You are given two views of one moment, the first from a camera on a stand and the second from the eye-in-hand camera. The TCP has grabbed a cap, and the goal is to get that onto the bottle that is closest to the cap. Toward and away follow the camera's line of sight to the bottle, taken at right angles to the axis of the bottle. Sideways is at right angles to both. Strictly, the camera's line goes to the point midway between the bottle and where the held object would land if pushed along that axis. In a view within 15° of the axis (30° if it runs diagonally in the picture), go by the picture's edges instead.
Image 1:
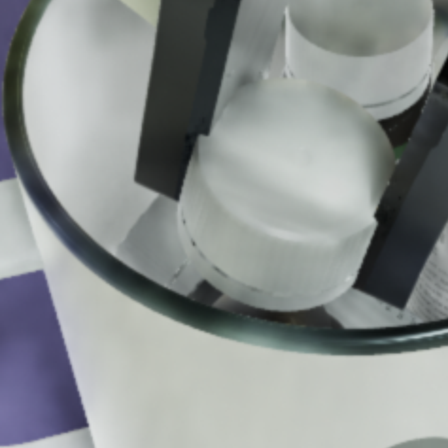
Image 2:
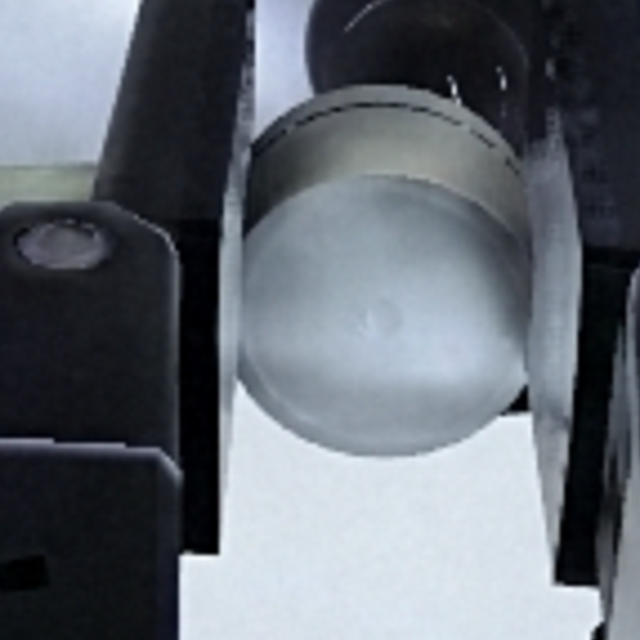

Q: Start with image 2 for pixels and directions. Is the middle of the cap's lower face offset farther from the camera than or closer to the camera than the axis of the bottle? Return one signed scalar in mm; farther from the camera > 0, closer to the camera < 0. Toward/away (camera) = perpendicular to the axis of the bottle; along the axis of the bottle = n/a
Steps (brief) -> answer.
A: Image 2: leading end at [379, 225], bottle at [420, 105]
Image 1: leading end at [274, 226], bottle at [266, 332]
Let g be the gap along the axis, d the offset away from image 2's camera, and s the offset to the right in image 2
s ≈ 1.5 mm
In image 2 it looks 8.6 mm out along the axis: 0.45 g + 0.89 d - 0.01 s = 8.6
In image 1 it looks 11.5 mm out along the axis: 0.56 g - 0.55 d - 0.62 s = 11.5
Solving: g = 21.2 mm, d = -1.0 mm
Answer: -1.0
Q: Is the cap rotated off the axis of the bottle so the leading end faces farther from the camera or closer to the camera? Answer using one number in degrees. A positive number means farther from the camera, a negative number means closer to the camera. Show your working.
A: Leading end at [379, 225]
10 mm back along its center line: [380, 295]
If it were straight, that would be at [343, 292]
The difference has a component of 12.6 px closer to the camera
At about 13.05 px/mm, that's 12.6 / 13.05 = 1.0 mm
Its tail end leans asin(1.0 / 10) = 6° that way, so its leading end points farther from the camera
Answer: +6
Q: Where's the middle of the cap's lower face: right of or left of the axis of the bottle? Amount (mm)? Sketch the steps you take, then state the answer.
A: Leading end at [379, 225], bottle at [420, 105]
Gap along the axis ≈ 21.3 mm
Pushed straight on, it lands at [442, 104]
Its miss has a component of 19.1 px right
Scale that way ≈ 12.98 px/mm
Offset = 19.1 / 12.98 = 1.5 mm
Answer: right, 1.5 mm
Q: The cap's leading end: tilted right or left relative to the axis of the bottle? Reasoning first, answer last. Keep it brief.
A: Leading end at [379, 225]
10 mm back along its center line: [380, 295]
If it were straight, that would be at [343, 292]
The difference has a component of 33.5 px right
At about 15.47 px/mm, that's 33.5 / 15.47 = 2.2 mm
Its tail end leans asin(2.2 / 10) = 13° that way, so its leading end points left
Answer: left
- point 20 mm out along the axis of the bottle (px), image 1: [259, 232]
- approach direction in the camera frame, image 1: [-0.01, 0.64, 0.77]
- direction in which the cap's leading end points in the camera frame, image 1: [-0.24, 0.57, 0.79]
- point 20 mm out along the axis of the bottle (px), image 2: [358, 218]
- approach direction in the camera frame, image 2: [0.33, -0.33, 0.88]
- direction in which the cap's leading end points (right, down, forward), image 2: [0.10, -0.35, 0.93]
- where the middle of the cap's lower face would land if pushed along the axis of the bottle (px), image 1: [281, 334]
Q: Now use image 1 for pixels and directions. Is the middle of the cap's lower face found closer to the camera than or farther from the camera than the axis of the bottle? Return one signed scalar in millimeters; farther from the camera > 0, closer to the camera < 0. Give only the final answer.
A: -0.4
